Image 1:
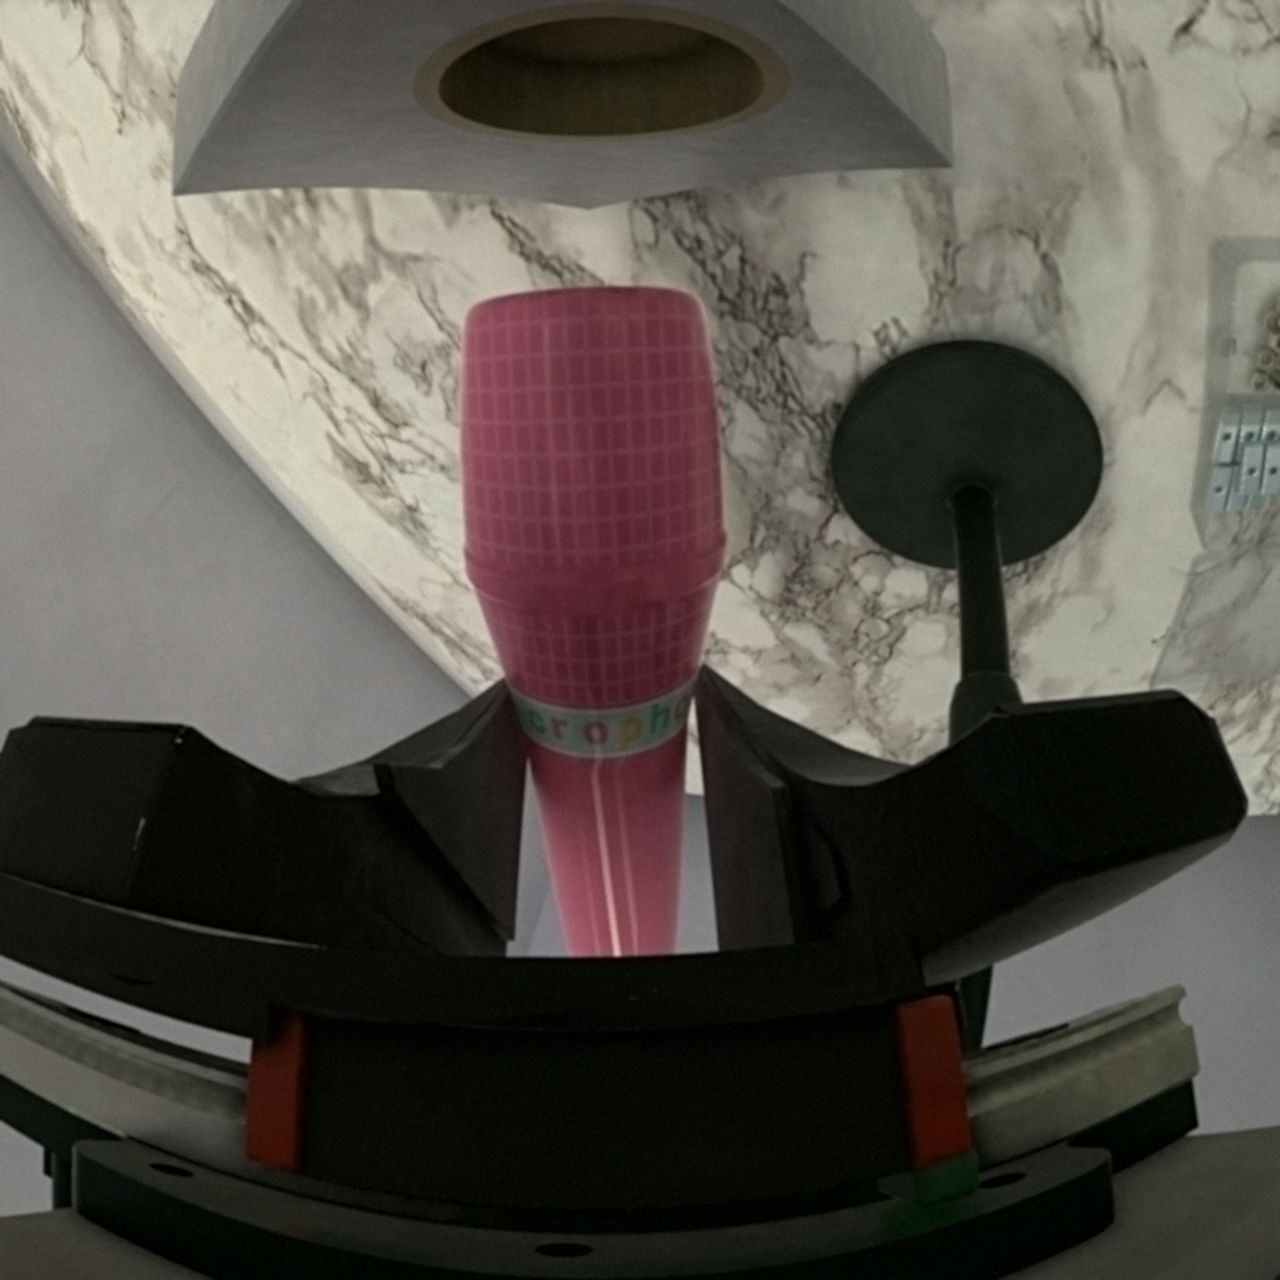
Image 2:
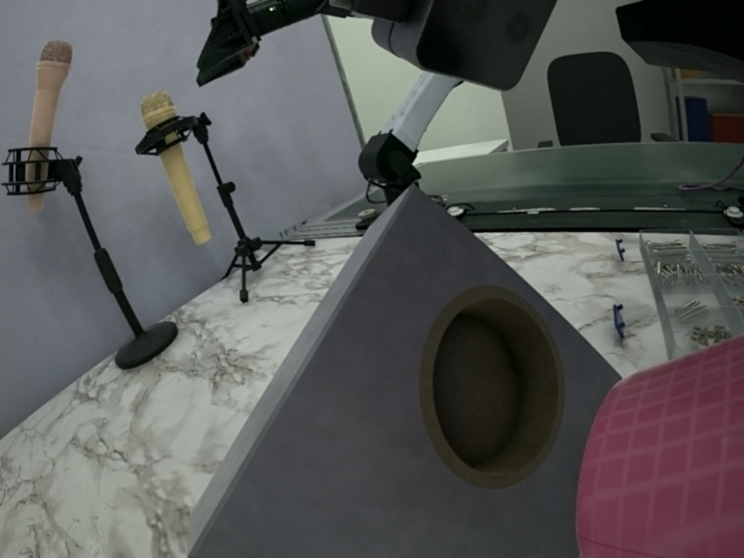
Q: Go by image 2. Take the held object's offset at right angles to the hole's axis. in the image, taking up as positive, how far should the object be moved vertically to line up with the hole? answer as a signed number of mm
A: +21.3 mm
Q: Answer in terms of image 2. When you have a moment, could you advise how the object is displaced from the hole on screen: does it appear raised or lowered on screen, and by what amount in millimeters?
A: Lowered, 21.3 mm
